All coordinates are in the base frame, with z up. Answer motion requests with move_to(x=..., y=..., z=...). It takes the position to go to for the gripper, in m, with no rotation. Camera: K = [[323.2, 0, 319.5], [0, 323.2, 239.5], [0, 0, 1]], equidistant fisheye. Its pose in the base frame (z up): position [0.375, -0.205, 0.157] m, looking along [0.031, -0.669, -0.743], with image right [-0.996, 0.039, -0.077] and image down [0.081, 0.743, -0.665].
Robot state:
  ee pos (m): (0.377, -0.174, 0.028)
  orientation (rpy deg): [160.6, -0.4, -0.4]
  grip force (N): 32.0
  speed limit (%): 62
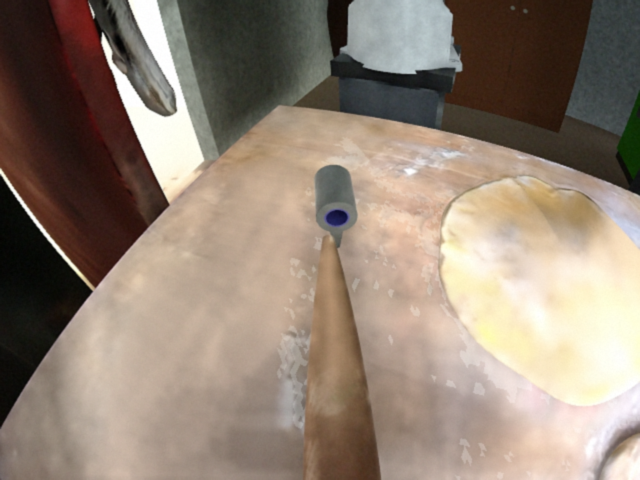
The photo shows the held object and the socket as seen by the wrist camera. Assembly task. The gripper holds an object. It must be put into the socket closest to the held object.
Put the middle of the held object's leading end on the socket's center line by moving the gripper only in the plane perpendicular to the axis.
move_to(x=0.371, y=-0.174, z=0.025)
